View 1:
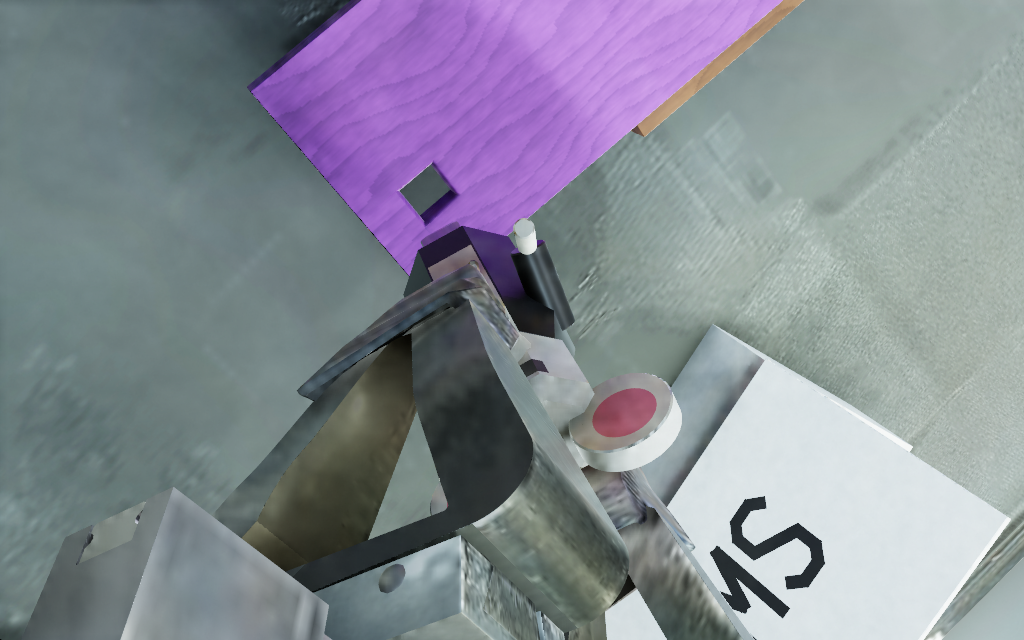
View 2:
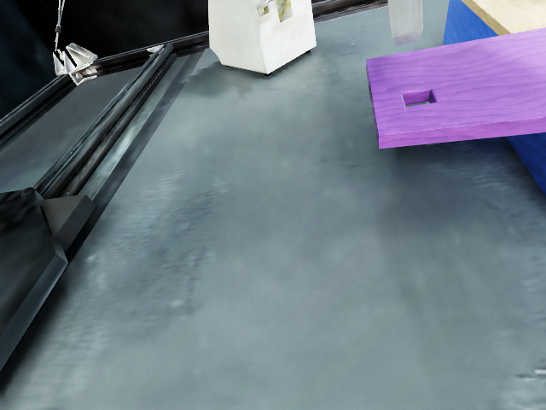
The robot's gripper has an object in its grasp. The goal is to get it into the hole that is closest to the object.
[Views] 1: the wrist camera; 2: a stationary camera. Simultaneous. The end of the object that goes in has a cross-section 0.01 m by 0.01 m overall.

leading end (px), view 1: (444, 241)
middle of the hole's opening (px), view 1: (429, 193)
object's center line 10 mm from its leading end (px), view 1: (453, 258)
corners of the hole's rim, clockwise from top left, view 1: (398, 191), (433, 162), (459, 195), (425, 224)
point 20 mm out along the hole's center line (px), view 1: (454, 215)
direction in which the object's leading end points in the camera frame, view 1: [-0.25, -0.46, 0.85]
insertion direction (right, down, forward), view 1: [-0.38, -0.37, 0.85]
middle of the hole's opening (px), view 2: (418, 96)
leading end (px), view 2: (408, 39)
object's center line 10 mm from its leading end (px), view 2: (405, 9)
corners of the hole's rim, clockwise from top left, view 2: (401, 92), (431, 88), (437, 101), (405, 105)
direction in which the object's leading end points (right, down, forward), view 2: [0.37, 0.68, 0.63]
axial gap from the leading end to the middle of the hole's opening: 24.0 mm
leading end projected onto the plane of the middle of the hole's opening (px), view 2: (403, 100)
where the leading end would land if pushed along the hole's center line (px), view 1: (415, 212)
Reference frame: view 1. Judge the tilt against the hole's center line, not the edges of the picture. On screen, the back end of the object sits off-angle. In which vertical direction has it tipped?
Down
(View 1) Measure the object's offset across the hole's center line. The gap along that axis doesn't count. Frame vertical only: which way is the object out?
Toward the bottom
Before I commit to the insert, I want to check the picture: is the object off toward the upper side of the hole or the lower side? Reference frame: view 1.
It's off toward the lower side in the picture.
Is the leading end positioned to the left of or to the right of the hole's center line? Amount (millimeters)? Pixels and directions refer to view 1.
4.0 mm left
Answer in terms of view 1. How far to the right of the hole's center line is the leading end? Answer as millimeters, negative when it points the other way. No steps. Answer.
-4.0
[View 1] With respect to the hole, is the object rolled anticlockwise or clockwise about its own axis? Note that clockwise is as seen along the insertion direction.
clockwise
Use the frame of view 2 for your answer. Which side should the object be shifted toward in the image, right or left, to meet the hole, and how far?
Right, 5.6 mm
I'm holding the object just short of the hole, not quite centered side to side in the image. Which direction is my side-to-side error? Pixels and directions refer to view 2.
Leftward.
